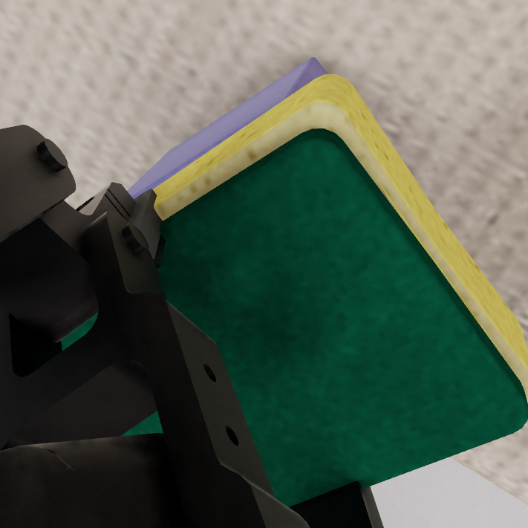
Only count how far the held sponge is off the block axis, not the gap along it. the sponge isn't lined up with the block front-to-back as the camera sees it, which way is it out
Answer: forward, toward the camera
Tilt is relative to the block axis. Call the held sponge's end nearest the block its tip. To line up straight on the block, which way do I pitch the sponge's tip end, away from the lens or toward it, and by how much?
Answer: Away from the lens, 4°
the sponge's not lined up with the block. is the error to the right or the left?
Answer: to the right
